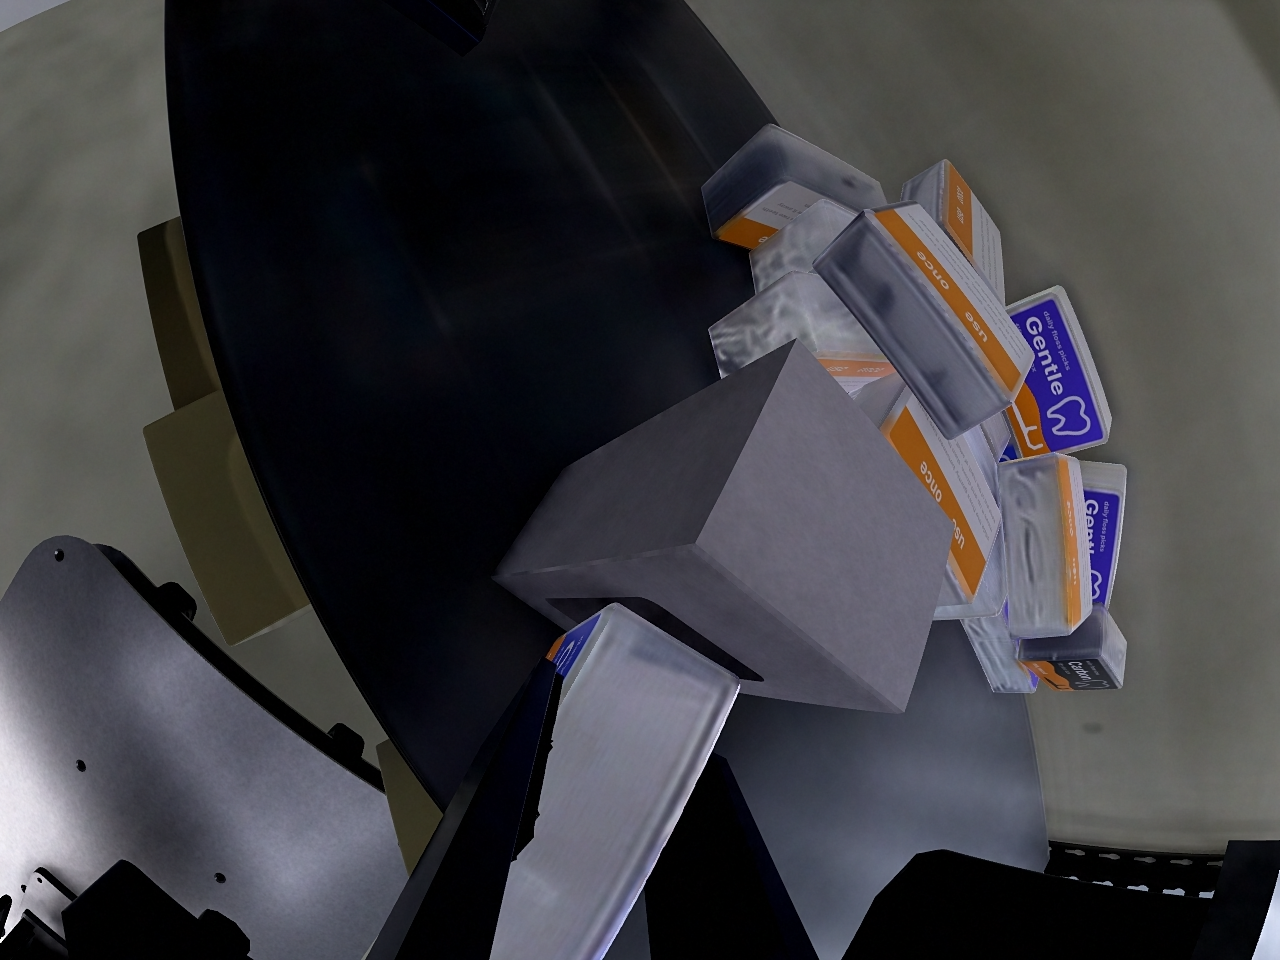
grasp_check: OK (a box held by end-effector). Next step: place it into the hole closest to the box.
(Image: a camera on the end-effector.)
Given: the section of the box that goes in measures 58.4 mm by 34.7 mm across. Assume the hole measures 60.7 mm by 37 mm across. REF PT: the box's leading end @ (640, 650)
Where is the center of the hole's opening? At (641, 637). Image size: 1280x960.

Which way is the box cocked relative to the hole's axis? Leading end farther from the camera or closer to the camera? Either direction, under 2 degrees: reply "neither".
farther

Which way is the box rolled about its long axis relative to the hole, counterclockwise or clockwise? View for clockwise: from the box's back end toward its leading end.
counterclockwise

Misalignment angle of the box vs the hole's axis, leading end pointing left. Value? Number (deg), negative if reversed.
1

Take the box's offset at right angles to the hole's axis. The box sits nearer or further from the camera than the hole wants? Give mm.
Further, 2.7 mm.

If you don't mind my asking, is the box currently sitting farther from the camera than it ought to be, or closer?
farther

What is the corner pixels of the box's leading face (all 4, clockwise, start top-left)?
(563, 631), (616, 596), (743, 673), (656, 686)

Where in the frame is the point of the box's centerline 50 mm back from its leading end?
(544, 824)

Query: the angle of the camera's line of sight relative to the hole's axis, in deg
78 degrees

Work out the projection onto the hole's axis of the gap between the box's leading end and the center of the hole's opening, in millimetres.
2.6 mm

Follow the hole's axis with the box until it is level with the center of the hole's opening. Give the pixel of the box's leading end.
(644, 642)
